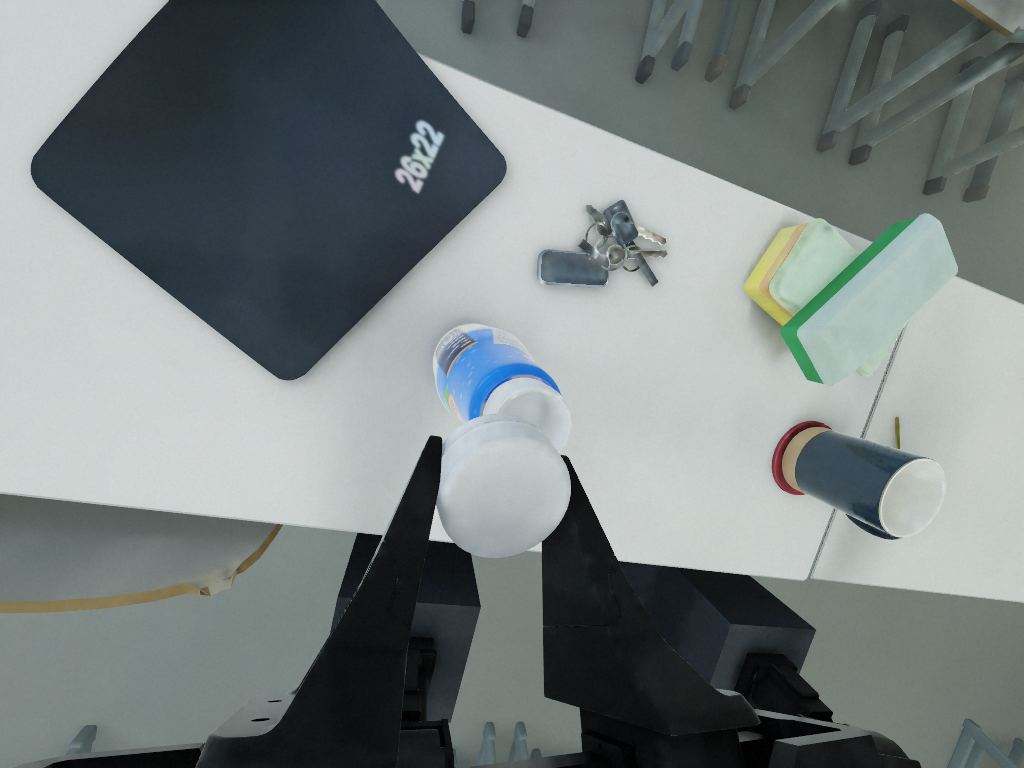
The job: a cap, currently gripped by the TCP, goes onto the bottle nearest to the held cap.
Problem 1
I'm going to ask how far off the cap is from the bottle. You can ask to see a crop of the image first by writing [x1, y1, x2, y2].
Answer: [290, 330, 580, 620]
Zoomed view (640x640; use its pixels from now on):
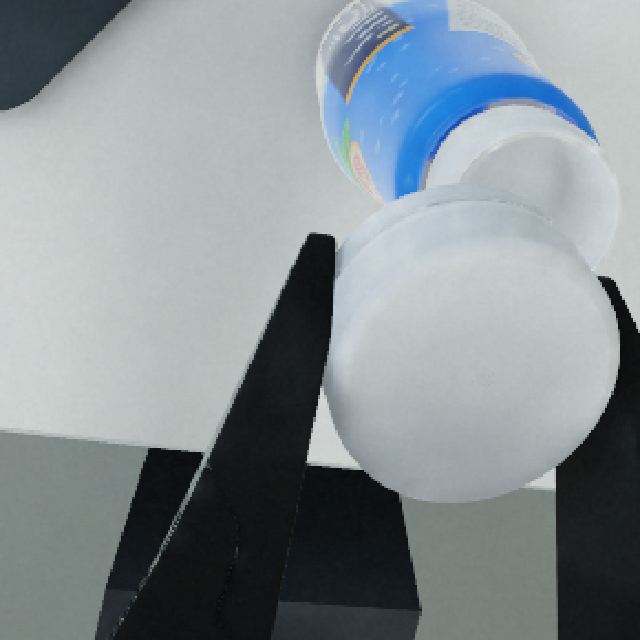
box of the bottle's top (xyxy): [445, 126, 621, 303]
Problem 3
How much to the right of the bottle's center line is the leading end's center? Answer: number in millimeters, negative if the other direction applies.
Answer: -18.9
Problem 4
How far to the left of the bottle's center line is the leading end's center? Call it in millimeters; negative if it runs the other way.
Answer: 18.9
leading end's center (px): (449, 306)
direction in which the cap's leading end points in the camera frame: [-0.27, -0.29, 0.92]
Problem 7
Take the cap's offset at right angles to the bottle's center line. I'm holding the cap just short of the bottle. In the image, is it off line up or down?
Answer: down
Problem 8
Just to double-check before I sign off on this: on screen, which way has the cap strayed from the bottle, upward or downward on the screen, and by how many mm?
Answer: Downward, 7.1 mm
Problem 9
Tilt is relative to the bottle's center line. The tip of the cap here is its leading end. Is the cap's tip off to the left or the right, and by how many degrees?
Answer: The left, 3°
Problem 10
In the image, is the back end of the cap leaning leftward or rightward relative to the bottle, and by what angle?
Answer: Rightward, 3°
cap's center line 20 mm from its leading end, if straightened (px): (475, 366)
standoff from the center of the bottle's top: 19.9 mm
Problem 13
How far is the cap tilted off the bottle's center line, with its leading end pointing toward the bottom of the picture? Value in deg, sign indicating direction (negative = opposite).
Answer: -6
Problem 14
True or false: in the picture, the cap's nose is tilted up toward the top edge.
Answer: True
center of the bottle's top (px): (535, 216)
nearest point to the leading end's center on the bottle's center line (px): (569, 253)
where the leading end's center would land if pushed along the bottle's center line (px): (430, 262)
